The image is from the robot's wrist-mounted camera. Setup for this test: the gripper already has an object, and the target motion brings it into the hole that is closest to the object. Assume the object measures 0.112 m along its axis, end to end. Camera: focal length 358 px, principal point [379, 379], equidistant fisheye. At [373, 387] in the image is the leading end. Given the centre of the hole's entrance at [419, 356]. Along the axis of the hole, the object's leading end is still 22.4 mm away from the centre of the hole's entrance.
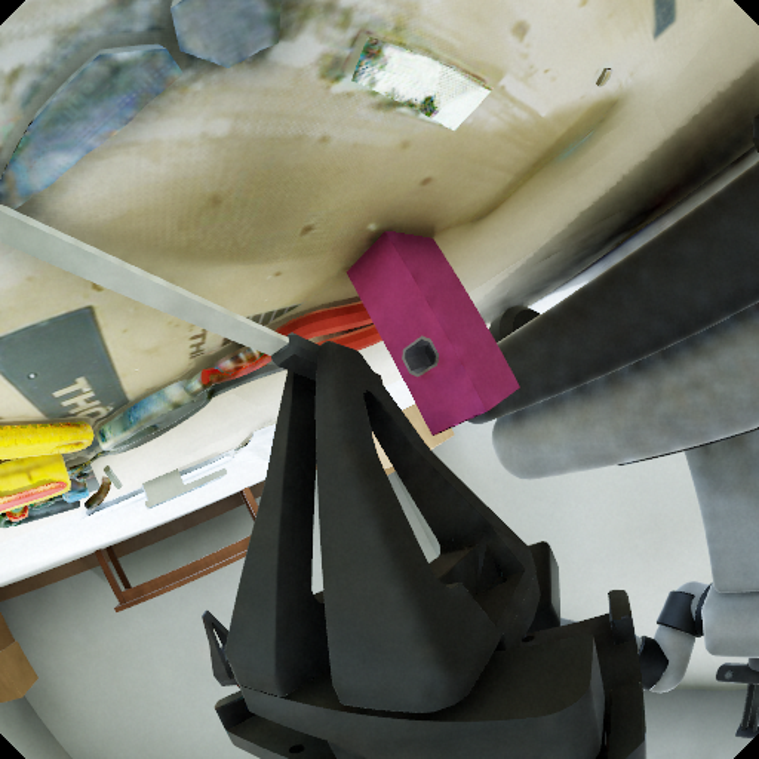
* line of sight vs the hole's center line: 36.2°
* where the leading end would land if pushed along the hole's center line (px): [414, 372]
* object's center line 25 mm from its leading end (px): [317, 363]

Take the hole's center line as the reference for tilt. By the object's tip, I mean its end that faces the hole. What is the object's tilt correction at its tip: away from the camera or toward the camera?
The tip needs 13.1° toward the camera.

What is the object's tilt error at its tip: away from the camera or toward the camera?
The tip is off by 13.1° away from the camera.
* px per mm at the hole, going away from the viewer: 2.3
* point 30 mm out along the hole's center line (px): [360, 374]

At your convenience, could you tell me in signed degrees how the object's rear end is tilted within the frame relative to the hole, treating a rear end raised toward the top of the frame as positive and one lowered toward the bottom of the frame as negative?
+25.6°

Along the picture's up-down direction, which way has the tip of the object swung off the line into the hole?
Downward

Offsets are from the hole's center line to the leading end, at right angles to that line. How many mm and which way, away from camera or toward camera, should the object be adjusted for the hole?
4.3 mm toward the camera.

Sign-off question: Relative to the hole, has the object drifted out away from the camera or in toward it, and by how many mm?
Out away from the camera, 4.3 mm
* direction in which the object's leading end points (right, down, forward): [0.57, 0.26, 0.78]
